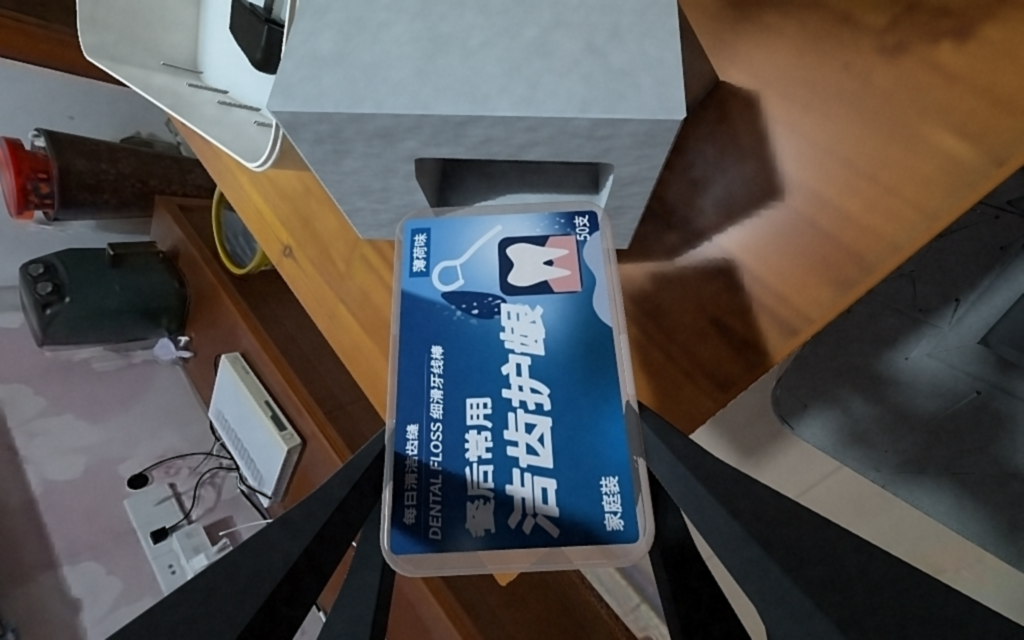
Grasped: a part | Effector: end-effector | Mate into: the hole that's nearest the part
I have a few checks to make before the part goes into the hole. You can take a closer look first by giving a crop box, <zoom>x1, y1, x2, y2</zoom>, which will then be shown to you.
<zoom>240, 20, 860, 640</zoom>
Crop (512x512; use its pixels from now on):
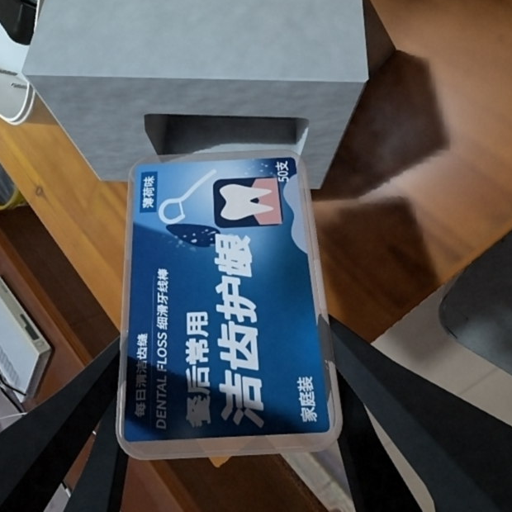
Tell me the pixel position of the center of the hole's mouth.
[225, 143]
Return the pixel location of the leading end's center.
[217, 172]
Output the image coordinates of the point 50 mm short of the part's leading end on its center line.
[224, 306]
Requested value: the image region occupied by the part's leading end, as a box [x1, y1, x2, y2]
[138, 144, 292, 195]
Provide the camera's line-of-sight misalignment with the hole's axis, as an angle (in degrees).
54.6°
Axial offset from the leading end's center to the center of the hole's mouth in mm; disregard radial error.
18.2 mm
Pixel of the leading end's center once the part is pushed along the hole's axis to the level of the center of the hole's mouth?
[220, 131]
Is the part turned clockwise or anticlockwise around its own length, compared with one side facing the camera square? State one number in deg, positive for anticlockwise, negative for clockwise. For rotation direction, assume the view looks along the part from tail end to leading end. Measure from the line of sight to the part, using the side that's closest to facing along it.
0.5
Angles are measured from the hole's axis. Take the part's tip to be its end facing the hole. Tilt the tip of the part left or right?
Right
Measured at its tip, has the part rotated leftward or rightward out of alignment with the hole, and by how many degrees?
Leftward, 6.9°
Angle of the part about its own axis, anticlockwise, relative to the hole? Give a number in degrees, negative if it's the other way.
-1.2
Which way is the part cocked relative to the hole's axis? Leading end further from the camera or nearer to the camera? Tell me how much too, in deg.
Further, 1.0°
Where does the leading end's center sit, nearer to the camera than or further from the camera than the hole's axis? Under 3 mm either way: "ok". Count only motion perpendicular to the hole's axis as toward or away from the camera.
Nearer
